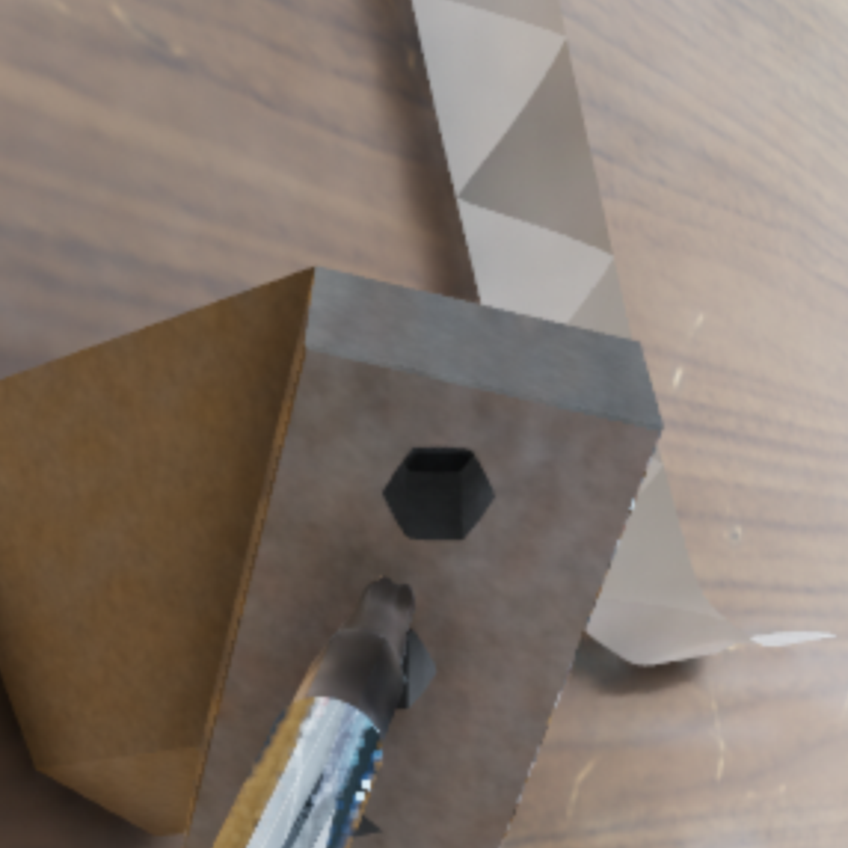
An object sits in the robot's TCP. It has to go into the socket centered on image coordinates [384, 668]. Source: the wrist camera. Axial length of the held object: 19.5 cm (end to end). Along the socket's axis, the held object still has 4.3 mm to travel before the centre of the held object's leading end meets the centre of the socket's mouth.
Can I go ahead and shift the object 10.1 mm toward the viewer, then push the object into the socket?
Not yet. That move goes the wrong way. Swing the object's tail end 10.6° to the right, pivoting on its leading end. Move the object 10.1 mm away from the viewer. Then push it straight in.
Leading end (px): (394, 590)
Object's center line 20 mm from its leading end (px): (341, 714)
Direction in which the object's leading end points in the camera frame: [0.28, -0.57, 0.77]
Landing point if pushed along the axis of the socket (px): (394, 566)
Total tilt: 10.6°
